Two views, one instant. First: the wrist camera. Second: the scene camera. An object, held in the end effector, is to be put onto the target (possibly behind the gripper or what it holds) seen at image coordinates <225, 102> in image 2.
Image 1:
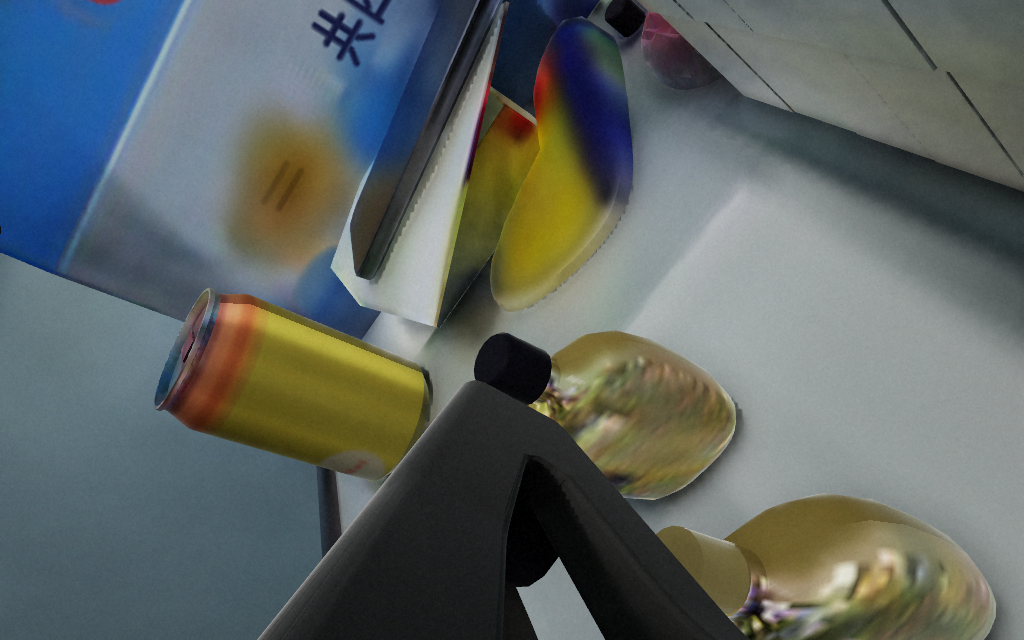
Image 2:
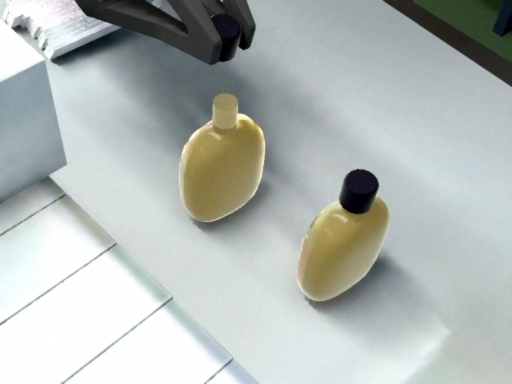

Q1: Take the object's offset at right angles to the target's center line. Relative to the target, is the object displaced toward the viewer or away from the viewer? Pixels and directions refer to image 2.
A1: Away from the viewer
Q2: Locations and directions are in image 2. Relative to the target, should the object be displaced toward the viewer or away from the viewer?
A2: Toward the viewer
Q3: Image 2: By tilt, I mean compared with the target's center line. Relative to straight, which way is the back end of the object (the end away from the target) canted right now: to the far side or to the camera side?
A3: Camera side
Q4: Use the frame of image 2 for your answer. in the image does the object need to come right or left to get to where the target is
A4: right
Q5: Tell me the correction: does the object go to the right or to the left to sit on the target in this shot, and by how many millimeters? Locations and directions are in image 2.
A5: To the right, 3.9 millimeters
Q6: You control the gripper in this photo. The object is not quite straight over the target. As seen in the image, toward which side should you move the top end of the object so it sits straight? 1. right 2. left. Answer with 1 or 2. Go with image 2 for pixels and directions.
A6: 2
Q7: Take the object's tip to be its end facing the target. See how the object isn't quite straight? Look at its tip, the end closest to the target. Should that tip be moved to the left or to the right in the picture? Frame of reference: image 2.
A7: Right
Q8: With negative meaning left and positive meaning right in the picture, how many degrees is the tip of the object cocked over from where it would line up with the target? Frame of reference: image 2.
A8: -6.4°
